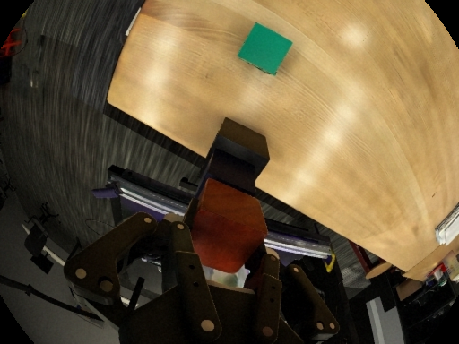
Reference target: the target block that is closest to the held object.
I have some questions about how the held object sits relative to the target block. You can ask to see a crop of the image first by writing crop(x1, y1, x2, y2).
crop(160, 150, 310, 300)
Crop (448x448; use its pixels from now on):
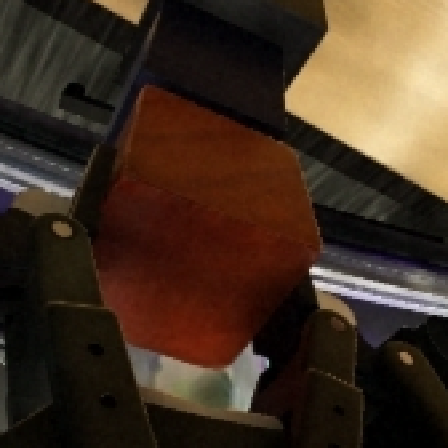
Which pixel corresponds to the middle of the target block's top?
[182, 153]
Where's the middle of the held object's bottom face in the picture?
[186, 180]
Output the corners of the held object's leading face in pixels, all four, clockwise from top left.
[145, 79], [295, 146], [220, 261], [84, 208]
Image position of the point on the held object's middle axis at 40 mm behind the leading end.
[181, 264]
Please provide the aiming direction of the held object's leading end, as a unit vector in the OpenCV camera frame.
[-0.01, -0.34, 0.94]
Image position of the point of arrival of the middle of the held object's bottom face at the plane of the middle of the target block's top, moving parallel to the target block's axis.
[190, 157]
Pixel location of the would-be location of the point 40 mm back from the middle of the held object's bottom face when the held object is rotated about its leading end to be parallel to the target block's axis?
[167, 287]
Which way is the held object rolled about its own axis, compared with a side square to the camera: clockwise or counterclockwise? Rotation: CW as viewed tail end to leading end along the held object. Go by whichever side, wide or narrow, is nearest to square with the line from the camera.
clockwise
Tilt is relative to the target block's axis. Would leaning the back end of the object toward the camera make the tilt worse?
Yes
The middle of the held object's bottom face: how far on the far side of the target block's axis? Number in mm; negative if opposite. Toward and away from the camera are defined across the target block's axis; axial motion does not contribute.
0.8
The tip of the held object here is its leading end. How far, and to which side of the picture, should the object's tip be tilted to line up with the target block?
4° to the right
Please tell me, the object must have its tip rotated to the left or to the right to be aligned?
To the right.
